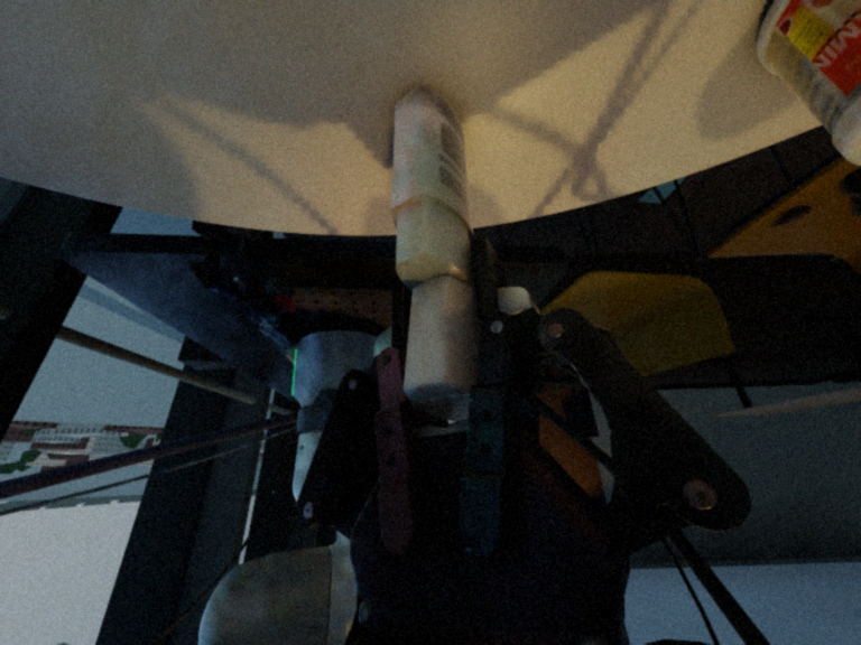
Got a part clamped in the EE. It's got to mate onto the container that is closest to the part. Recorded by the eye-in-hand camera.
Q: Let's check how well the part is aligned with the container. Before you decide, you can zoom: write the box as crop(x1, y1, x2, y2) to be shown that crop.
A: crop(310, 190, 570, 450)
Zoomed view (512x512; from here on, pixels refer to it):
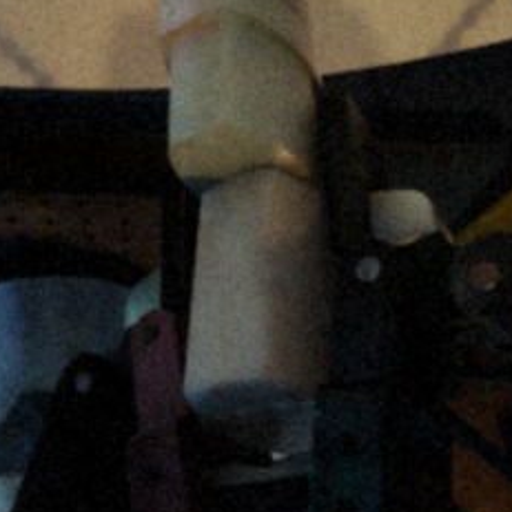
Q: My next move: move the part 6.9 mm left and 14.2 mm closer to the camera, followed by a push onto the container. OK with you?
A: No. Swing the part's rear end 4 degrees right and 7 degrees farther from the camera, pivoting on its leading end. Then make that move, and guide it straight on.
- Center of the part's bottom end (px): (288, 236)
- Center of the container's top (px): (252, 183)
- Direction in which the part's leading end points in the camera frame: [0.05, -0.84, 0.53]
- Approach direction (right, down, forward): [-0.03, -0.90, 0.43]
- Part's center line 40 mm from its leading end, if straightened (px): (300, 417)
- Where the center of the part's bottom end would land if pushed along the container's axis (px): (286, 215)
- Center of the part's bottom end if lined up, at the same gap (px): (253, 206)
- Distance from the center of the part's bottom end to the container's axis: 15.8 mm
